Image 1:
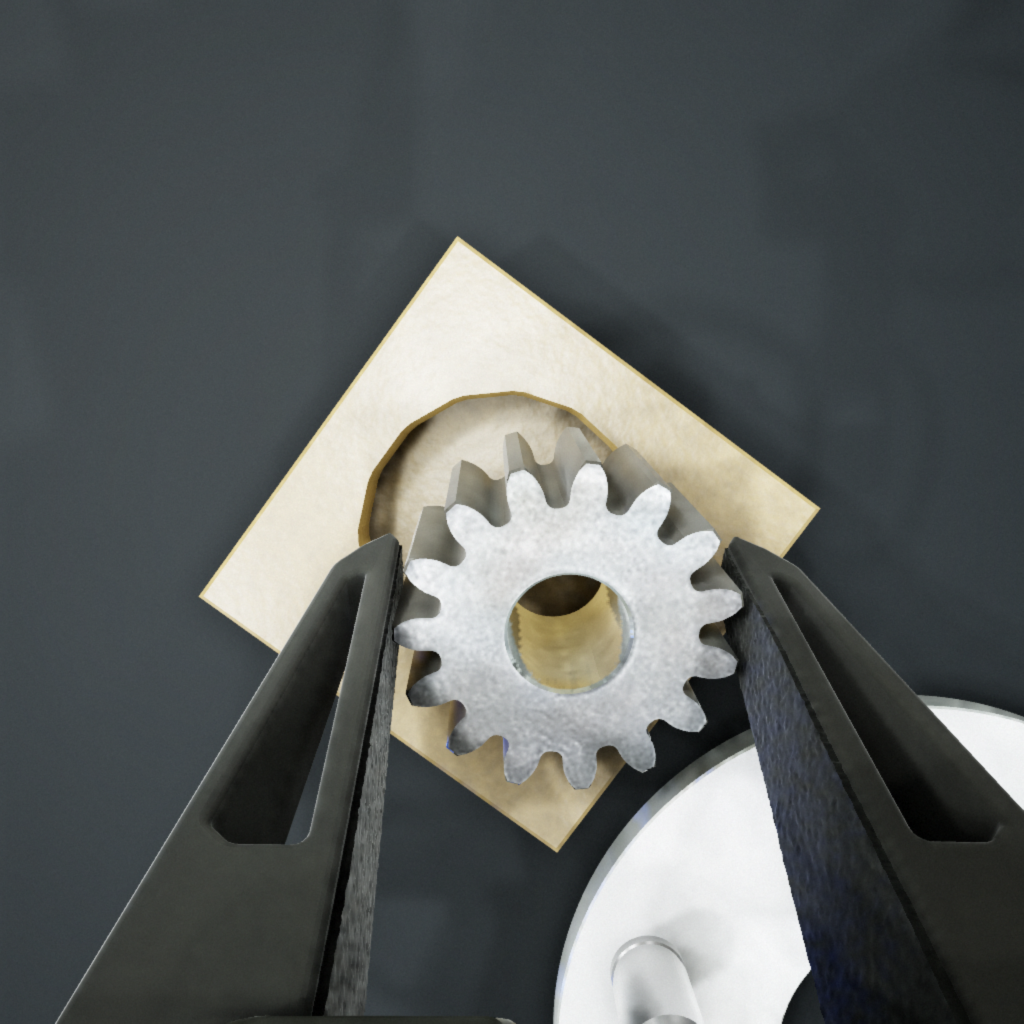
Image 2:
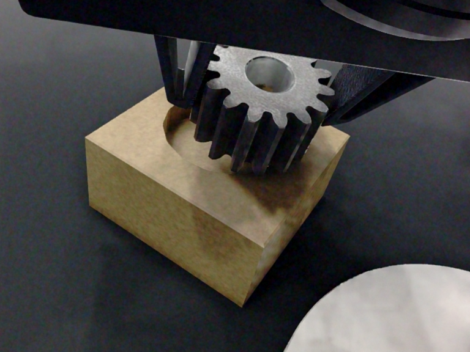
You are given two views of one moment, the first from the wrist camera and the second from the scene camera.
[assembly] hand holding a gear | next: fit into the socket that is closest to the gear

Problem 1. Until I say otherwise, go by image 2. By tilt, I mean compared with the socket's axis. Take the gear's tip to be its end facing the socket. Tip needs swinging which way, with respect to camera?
Toward the camera.
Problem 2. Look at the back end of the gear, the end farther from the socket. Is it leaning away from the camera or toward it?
Toward it
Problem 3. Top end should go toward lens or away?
away
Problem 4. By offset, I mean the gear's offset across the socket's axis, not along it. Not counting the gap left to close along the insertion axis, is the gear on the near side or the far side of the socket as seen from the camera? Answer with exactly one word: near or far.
near
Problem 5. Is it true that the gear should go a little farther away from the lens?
Yes
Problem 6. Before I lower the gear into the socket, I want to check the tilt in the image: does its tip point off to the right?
No
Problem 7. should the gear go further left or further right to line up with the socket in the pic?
further left
